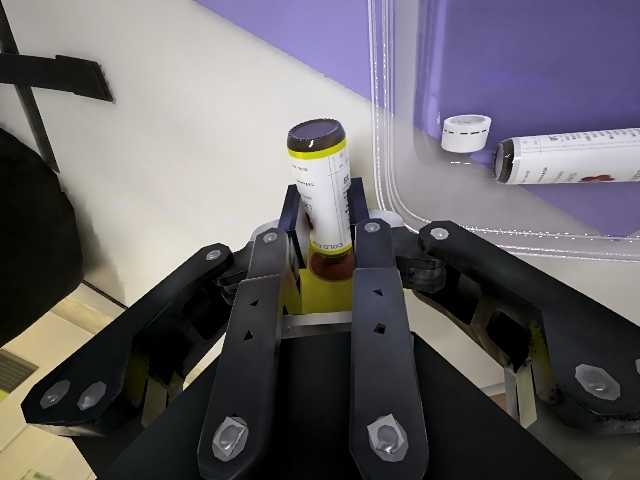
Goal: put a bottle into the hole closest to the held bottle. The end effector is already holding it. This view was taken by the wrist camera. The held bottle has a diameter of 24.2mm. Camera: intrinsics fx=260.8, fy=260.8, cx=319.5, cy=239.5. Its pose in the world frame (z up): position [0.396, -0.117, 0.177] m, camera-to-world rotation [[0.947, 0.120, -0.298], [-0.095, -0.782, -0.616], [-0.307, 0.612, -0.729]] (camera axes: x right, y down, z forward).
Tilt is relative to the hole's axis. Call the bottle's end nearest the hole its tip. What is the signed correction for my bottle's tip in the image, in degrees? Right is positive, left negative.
-1.5°
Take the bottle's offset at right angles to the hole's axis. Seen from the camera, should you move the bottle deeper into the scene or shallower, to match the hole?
Shallower
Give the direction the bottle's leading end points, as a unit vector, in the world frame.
[0.04, -0.99, -0.10]
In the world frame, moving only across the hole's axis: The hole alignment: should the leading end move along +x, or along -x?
+x
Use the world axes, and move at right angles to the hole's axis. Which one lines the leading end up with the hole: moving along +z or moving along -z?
+z
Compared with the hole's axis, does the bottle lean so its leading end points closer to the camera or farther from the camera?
farther
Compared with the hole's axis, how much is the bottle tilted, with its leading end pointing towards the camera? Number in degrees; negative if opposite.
-5.8
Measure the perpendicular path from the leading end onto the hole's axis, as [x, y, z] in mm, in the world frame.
[1.3, 0.1, 3.8]
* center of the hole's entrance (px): [336, 260]
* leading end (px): [335, 252]
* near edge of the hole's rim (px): [339, 280]
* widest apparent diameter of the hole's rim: 53 px
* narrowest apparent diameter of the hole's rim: 36 px
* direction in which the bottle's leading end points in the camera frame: [0.16, 0.72, 0.68]
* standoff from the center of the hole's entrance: 3 mm
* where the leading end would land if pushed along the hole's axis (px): [336, 256]
